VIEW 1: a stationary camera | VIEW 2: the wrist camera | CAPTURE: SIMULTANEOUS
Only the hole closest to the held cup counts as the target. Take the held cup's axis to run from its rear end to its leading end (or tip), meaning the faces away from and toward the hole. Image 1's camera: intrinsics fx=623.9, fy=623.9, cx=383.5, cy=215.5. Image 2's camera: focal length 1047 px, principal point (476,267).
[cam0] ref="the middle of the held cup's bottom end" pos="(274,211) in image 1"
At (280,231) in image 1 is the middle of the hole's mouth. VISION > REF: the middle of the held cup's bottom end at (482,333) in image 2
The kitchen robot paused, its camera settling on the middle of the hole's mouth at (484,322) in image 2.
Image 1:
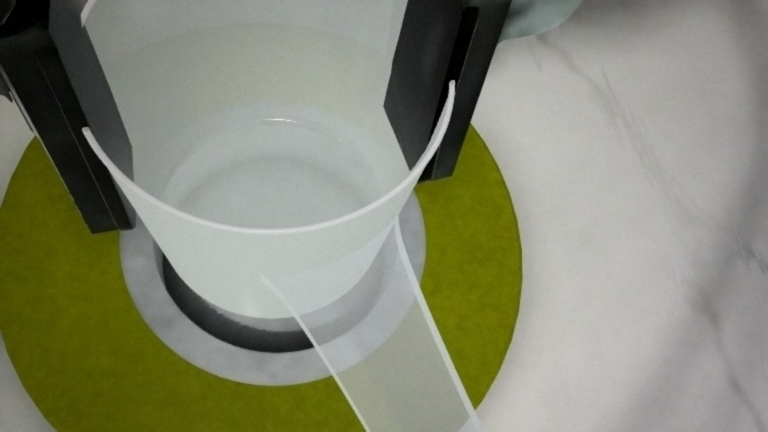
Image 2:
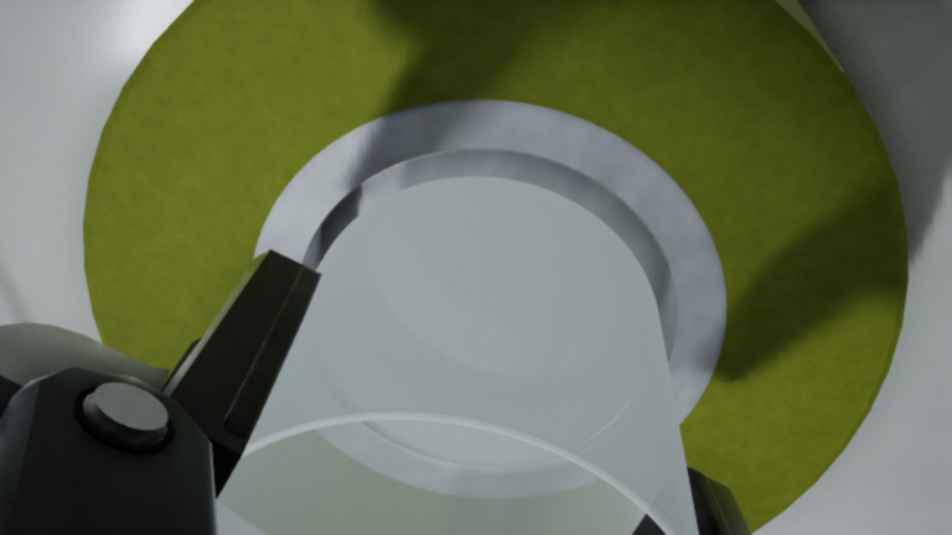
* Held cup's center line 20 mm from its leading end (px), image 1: (273,163)
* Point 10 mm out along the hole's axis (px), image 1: (282,212)
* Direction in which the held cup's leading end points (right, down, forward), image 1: [-0.15, 0.39, 0.91]
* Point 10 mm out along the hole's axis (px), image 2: (479,368)
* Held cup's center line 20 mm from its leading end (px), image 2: (465,433)
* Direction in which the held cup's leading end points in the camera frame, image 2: [0.10, -0.47, 0.87]
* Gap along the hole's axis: 5.9 mm
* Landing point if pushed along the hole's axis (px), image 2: (485,307)
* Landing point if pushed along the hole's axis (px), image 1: (273,222)
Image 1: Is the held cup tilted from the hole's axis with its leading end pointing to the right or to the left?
Right
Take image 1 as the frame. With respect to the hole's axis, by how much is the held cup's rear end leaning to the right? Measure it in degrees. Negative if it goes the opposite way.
-2.8
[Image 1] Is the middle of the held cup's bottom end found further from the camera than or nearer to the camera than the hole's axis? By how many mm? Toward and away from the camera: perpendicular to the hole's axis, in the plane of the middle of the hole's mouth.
1.7 mm further
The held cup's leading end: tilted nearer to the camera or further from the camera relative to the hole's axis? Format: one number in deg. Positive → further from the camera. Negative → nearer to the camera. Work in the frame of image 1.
-0.5
